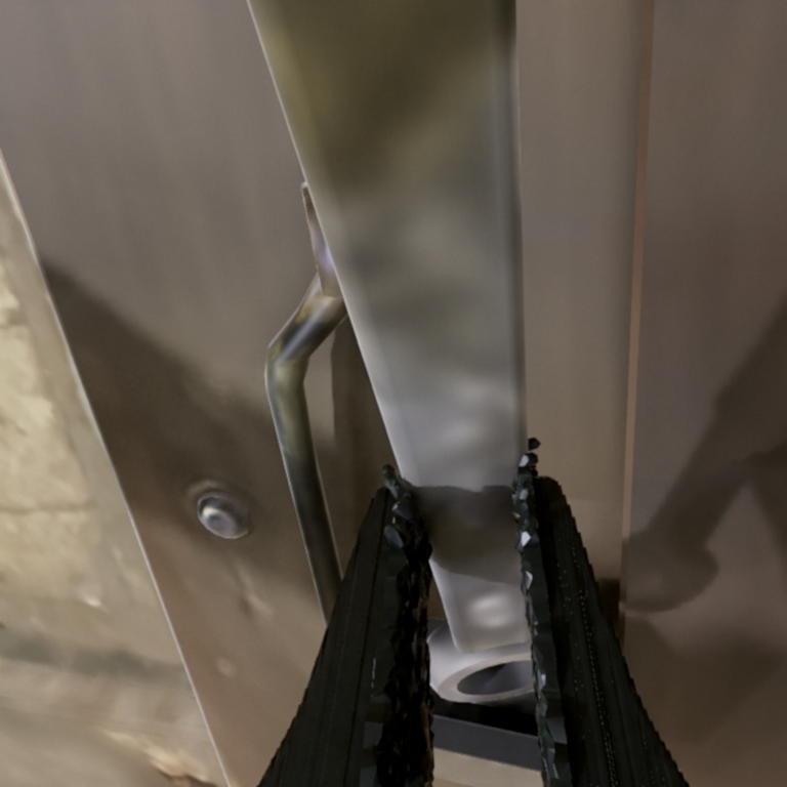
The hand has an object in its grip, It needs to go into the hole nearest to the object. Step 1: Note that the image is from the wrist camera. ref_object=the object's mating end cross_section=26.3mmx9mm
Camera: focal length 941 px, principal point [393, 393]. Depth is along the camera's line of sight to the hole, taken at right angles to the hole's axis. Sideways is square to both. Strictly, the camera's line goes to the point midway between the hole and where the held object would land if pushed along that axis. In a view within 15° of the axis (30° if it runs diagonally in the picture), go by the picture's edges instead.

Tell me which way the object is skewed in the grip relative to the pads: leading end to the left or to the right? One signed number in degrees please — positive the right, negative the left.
0

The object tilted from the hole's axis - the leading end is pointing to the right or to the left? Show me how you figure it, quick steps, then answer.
Leading end at [501, 675]
50 mm back along its center line: [482, 575]
If it were straight, that would be at [463, 582]
The difference has a component of 20.2 px to the right
At about 6.69 px/mm, that's 20.2 / 6.69 = 3.0 mm
Its tail end leans asin(3.0 / 50) = 3° that way, so its leading end points to the left
Answer: left

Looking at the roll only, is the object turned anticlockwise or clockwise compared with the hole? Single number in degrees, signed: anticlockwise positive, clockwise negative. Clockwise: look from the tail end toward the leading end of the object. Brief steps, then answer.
Across its leading end, its midline runs from [471, 682] to [532, 668]
Matched to the hole, that would run from [471, 669] to [532, 682]
So it's rolled about 24° anticlockwise
Answer: +24

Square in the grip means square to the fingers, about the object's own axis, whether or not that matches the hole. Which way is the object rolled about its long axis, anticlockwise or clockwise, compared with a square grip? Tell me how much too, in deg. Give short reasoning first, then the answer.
Across its leading end, its midline runs from [471, 682] to [532, 668]
Square in the fingers, that would run from [471, 676] to [532, 674]
So it's rolled about 11° anticlockwise
Answer: anticlockwise, 11 degrees

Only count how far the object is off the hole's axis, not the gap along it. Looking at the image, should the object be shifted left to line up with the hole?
Yes

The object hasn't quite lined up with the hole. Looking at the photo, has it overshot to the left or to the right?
It has overshot to the right.
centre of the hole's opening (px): [489, 701]
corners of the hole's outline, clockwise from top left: [432, 666], [557, 691], [549, 739], [422, 712]
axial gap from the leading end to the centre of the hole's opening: 18.7 mm
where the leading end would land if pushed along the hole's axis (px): [512, 700]
